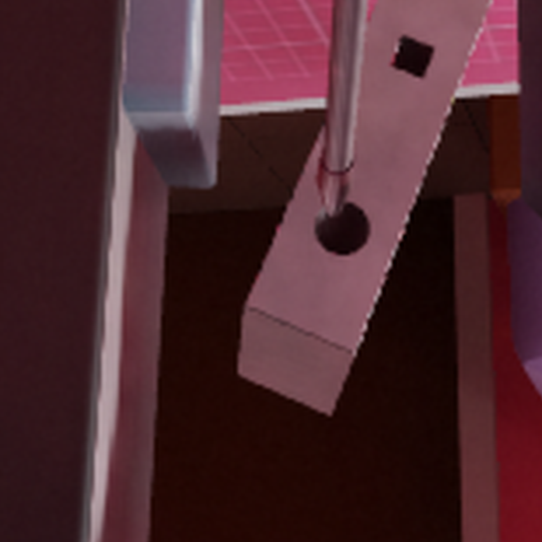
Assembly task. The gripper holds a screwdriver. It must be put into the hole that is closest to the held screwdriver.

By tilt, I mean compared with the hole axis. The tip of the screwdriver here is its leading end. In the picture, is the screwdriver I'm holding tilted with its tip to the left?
No

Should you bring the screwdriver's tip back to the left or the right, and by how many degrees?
The left, 3°

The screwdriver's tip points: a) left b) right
b

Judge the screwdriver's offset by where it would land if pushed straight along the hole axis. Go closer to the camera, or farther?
Farther.

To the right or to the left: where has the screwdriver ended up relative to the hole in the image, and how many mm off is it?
To the left, 1.8 mm

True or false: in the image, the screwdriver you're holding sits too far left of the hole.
True

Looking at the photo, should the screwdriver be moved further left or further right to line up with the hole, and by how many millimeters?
Further right, 1.8 mm
